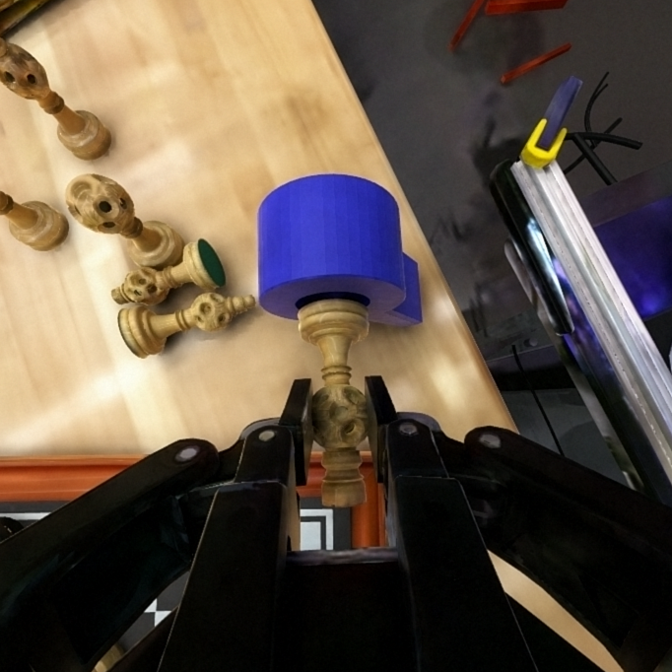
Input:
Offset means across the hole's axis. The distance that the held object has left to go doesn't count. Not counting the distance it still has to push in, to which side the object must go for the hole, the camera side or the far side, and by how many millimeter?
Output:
To the camera side, 4 mm.
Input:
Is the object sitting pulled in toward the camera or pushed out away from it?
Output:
Pushed out away from the camera, 4 mm.
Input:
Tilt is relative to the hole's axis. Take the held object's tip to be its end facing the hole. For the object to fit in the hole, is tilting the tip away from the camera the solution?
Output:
No
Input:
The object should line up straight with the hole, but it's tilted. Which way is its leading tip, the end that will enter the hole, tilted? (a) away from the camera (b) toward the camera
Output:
a
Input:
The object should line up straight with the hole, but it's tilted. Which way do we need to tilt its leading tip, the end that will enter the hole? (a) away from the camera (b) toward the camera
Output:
b
